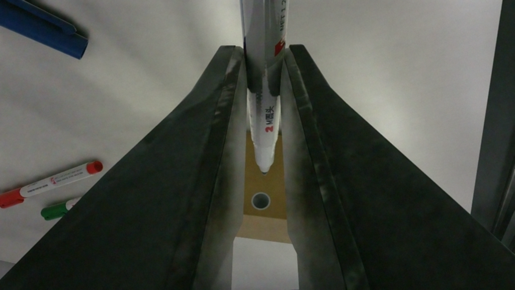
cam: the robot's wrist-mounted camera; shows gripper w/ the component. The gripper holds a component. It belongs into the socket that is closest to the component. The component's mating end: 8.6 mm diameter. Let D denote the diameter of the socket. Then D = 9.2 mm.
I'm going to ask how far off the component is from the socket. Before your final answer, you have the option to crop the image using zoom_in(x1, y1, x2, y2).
zoom_in(230, 120, 350, 240)
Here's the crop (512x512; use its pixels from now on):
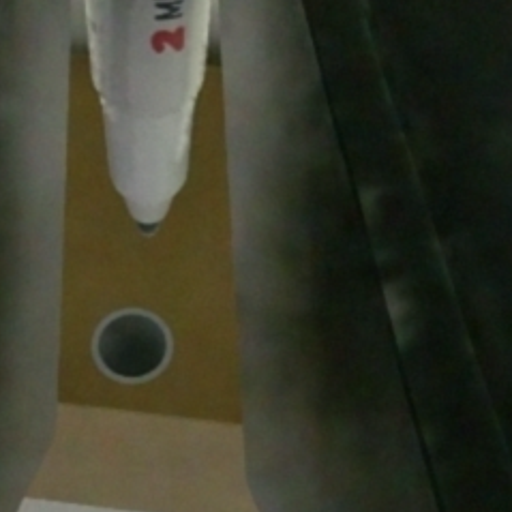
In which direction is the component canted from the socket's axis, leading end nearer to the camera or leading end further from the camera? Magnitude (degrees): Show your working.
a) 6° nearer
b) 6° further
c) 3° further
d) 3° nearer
Leading end at [148, 230]
30 mm back along its center line: [148, 103]
If it were straight, that would be at [143, 74]
The difference has a component of 28.0 px nearer to the camera
At about 8.55 px/mm, that's 28.0 / 8.55 = 3.3 mm
Its back end leans asin(3.3 / 30) = 6° that way, so its leading end points further from the camera
Final answer: b
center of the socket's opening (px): [132, 345]
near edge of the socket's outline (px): [133, 377]
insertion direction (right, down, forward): [0.04, 0.58, 0.82]
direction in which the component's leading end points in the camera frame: [0.02, 0.48, 0.87]
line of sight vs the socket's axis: 25°
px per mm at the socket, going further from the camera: 6.9
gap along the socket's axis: 31.0 mm
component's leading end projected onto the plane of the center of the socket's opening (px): [152, 344]
